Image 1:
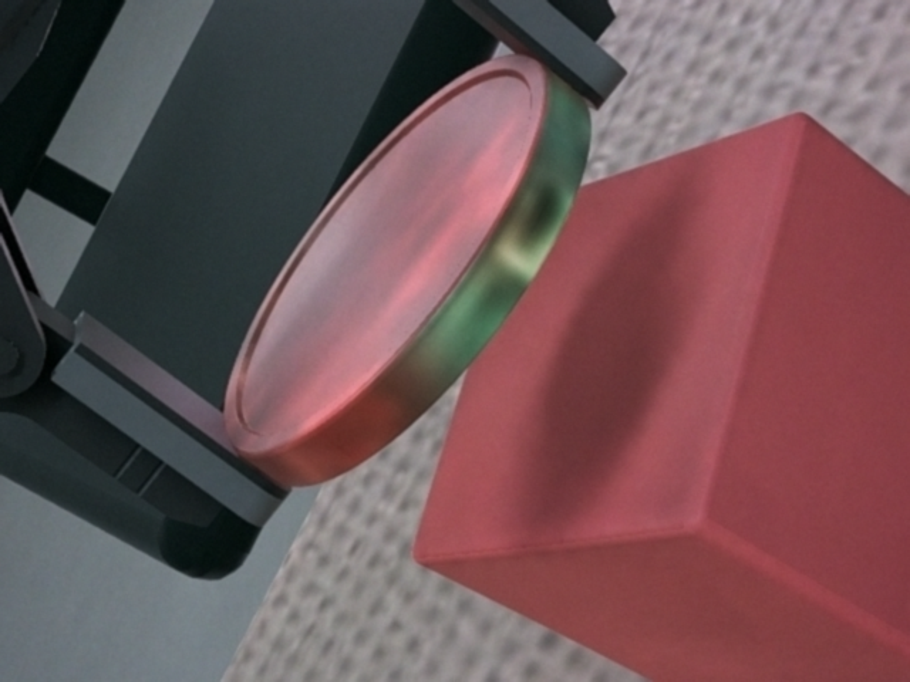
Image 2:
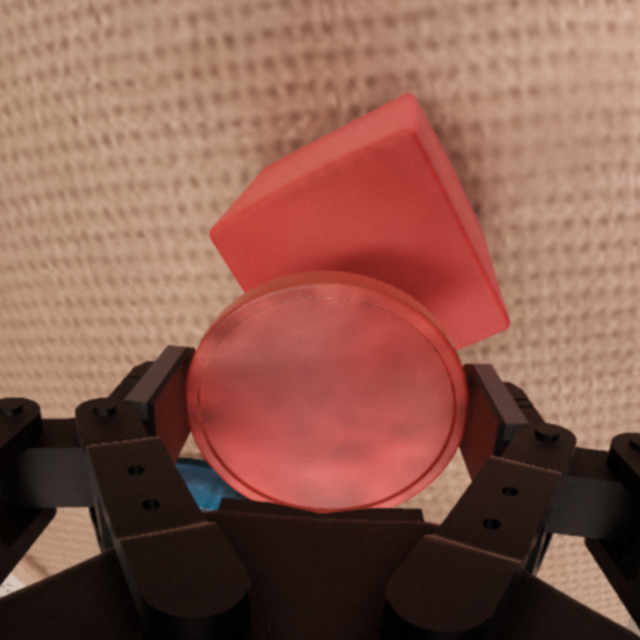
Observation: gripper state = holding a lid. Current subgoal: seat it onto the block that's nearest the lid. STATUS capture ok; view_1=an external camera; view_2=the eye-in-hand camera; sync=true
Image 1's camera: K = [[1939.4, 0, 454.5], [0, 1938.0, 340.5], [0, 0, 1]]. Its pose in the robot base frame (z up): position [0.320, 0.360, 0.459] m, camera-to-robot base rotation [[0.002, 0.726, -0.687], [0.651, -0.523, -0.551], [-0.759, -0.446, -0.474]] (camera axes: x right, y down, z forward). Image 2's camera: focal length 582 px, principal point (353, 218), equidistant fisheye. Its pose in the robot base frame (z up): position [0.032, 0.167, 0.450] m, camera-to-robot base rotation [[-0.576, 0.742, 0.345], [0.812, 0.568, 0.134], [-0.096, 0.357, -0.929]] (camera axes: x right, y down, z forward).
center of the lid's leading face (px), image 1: (421, 282)
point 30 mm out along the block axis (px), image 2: (349, 335)
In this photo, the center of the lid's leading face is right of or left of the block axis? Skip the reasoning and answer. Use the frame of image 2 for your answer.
left
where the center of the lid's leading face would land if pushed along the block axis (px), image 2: (343, 322)
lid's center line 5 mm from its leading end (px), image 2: (326, 409)
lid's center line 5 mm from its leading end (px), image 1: (395, 262)
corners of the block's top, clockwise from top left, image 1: (512, 204), (804, 103), (696, 529), (399, 563)
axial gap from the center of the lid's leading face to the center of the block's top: 39 mm
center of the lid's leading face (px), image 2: (326, 399)
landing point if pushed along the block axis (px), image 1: (615, 398)
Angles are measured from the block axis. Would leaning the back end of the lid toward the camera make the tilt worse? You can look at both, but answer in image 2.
Yes
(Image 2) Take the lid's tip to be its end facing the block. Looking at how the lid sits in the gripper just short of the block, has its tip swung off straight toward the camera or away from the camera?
Its tip has swung 8° away from the camera.
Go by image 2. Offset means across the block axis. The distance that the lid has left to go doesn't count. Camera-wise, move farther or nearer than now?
Nearer
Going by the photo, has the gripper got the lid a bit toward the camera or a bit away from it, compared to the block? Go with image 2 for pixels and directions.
A bit away from the camera, 15 mm.
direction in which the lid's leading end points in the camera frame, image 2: [-0.01, -0.24, 0.97]
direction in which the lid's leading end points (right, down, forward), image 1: [0.74, 0.57, 0.36]
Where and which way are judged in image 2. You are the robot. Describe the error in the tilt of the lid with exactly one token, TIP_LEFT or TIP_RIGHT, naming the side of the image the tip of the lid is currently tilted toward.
TIP_LEFT
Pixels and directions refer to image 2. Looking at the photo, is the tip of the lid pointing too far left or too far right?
It's pointing too far left.
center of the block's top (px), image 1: (591, 344)
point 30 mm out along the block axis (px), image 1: (450, 257)
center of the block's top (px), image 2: (359, 282)
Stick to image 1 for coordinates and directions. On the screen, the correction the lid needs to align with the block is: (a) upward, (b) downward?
(a) upward
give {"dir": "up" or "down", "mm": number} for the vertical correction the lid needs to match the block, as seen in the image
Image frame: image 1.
{"dir": "up", "mm": 5}
